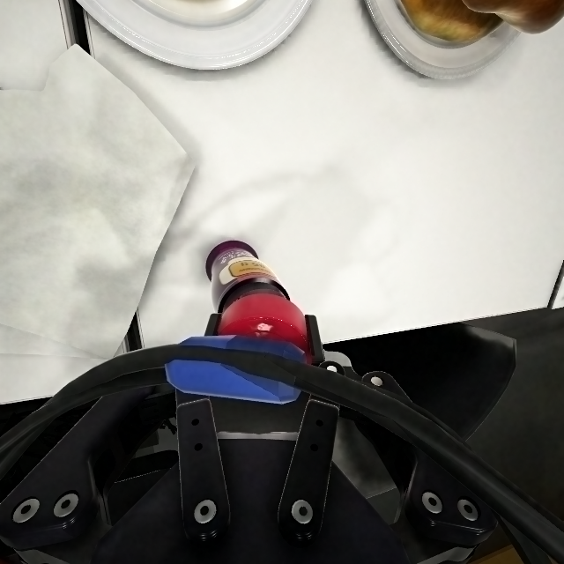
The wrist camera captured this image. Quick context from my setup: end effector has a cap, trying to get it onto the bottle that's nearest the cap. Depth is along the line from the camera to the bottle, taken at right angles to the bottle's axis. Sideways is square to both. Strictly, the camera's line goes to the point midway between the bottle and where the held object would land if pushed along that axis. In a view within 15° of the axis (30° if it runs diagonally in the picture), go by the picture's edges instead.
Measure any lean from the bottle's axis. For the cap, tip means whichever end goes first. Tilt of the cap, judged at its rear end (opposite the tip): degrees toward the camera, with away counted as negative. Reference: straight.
-2°

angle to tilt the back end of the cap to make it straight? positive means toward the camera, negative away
+2°

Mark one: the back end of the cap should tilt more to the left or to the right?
right

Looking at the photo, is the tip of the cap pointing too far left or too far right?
It's pointing too far right.
